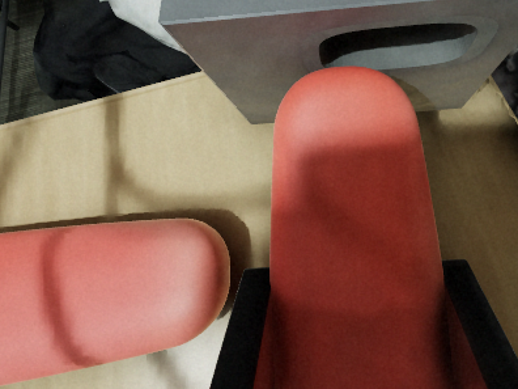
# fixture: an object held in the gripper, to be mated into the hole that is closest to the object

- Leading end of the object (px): [341, 68]
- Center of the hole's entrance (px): [395, 49]
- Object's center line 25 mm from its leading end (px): [348, 170]
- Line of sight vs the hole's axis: 63 deg
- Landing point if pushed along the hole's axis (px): [339, 54]
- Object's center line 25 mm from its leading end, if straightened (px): [350, 170]
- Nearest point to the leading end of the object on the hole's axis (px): [397, 63]

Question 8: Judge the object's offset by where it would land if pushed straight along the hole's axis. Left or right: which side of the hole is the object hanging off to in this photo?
left

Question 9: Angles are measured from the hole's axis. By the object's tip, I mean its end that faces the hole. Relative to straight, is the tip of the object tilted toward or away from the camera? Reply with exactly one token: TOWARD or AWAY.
TOWARD

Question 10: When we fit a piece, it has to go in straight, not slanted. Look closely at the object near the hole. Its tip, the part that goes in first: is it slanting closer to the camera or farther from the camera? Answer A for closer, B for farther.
A
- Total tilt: 18 deg
